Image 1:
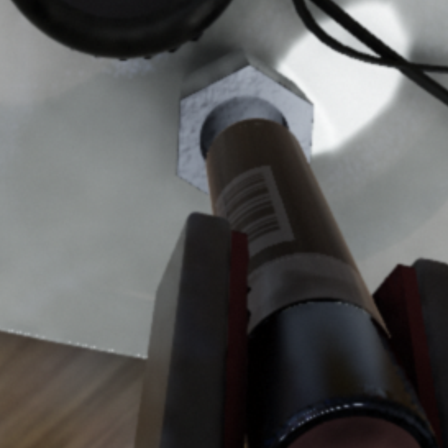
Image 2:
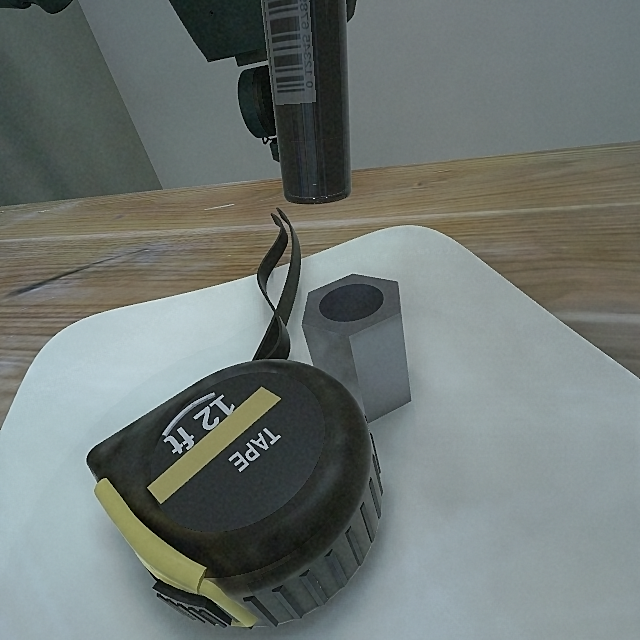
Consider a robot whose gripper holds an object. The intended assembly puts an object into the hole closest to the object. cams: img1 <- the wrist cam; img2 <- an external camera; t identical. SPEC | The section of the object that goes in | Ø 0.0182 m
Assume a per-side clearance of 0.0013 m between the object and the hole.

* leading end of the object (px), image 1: (254, 161)
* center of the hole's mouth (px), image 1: (245, 140)
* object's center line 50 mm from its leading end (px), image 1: (300, 318)
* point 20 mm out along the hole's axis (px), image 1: (250, 161)
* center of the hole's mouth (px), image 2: (350, 301)
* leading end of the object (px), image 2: (318, 197)
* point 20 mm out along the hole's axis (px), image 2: (340, 246)
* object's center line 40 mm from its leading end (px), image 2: (304, 14)
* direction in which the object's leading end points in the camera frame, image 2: [0.07, 0.87, 0.48]
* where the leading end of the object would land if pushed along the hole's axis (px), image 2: (341, 307)
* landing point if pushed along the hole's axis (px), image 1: (243, 124)

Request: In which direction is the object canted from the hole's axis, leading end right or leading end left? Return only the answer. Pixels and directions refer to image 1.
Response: left

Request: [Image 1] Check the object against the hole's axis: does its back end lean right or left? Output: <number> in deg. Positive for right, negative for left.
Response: 3

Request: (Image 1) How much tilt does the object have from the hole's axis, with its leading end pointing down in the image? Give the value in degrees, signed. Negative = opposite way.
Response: -10

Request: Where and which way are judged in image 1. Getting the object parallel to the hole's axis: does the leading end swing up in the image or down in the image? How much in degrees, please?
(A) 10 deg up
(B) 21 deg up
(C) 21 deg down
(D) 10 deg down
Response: D

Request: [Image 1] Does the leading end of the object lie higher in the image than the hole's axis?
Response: yes

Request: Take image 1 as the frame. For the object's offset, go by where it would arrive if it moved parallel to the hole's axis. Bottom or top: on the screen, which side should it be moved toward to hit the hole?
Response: bottom

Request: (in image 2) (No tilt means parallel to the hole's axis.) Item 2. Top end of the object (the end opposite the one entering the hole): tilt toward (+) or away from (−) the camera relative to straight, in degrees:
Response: -7°

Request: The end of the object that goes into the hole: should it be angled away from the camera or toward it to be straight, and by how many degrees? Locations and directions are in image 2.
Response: Away from the camera, 7°
